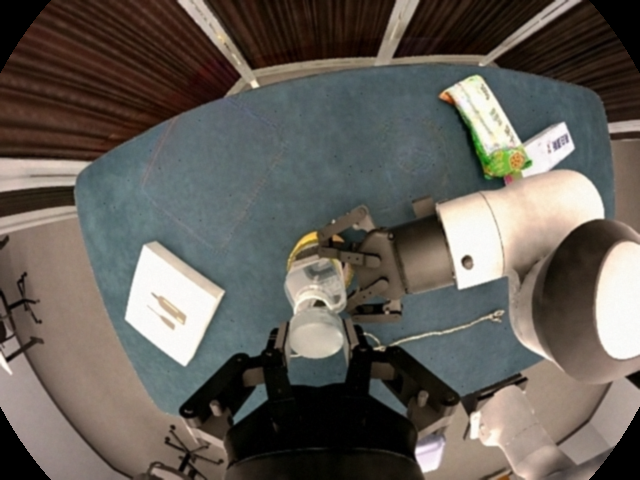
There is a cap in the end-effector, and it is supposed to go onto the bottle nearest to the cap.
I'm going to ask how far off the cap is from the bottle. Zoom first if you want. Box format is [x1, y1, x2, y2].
[260, 260, 370, 370]
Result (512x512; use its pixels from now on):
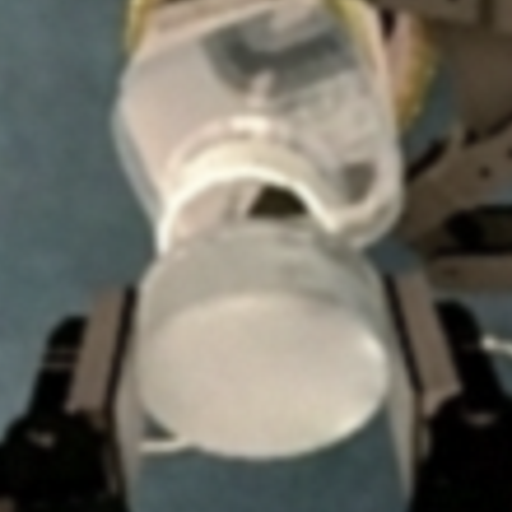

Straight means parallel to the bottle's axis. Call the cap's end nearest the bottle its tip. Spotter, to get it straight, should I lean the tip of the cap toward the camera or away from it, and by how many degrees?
Away from the camera, 14°

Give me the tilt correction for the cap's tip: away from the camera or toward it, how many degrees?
Away from the camera, 14°

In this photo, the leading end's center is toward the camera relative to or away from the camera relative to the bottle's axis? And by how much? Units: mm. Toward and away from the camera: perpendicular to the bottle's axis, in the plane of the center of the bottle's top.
Toward, 6 mm
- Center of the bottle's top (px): (246, 248)
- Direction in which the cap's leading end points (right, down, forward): [-0.05, -0.44, 0.90]
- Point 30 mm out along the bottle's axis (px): (235, 331)
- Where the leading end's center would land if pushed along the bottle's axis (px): (269, 222)
